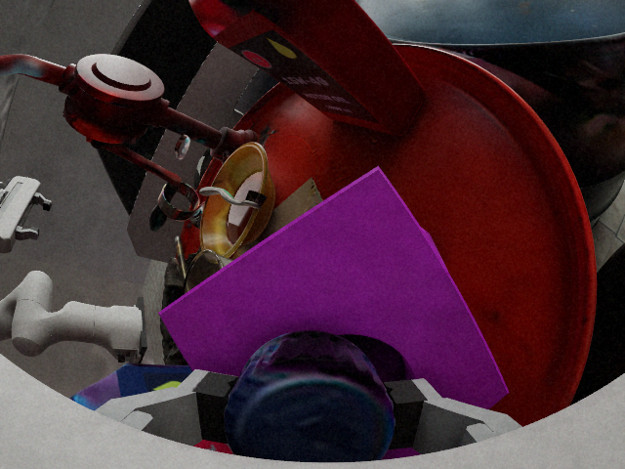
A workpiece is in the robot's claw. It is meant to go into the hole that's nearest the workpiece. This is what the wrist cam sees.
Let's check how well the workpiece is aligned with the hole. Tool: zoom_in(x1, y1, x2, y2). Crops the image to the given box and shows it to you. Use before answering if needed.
zoom_in(160, 139, 490, 469)
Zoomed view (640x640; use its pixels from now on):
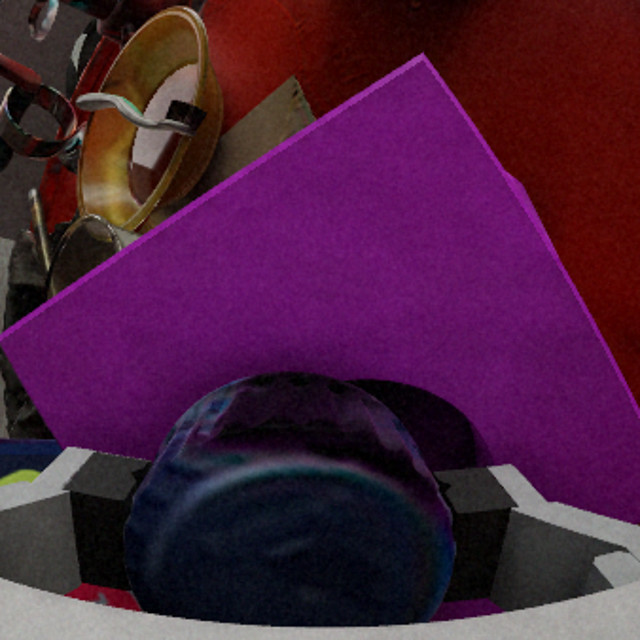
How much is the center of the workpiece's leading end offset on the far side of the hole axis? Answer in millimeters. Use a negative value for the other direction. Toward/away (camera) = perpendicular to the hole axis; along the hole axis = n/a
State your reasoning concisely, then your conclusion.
Leading end at [289, 500], hole at [360, 507]
Gap along the axis ≈ 3.3 mm
Pushed straight in, it lands at [290, 492]
Its miss has a component of 13.6 px to the near side
Scale that way ≈ 4.56 px/mm
Offset = 13.6 / 4.56 = 3.0 mm
Final answer: -3.0
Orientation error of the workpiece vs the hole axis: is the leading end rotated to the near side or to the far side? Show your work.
Leading end at [289, 500]
20 mm back along its center line: [289, 555]
If it were straight, that would be at [277, 562]
The difference has a component of 7.2 px to the near side
At about 5.33 px/mm, that's 7.2 / 5.33 = 1.4 mm
Its back end leans asin(1.4 / 20) = 4° that way, so its leading end points to the far side
Final answer: Far side
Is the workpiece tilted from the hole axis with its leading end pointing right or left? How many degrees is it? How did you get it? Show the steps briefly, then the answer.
Leading end at [289, 500]
20 mm back along its center line: [289, 555]
If it were straight, that would be at [277, 562]
The difference has a component of 11.7 px right
At about 7.06 px/mm, that's 11.7 / 7.06 = 1.7 mm
Its back end leans asin(1.7 / 20) = 5° that way, so its leading end points left
Final answer: Left, 5°
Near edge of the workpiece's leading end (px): [291, 371]
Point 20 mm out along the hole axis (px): [366, 567]
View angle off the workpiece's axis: 25°
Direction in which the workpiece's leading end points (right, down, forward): [-0.01, 0.16, 0.99]
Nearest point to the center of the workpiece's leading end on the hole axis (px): [361, 516]
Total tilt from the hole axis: 6°
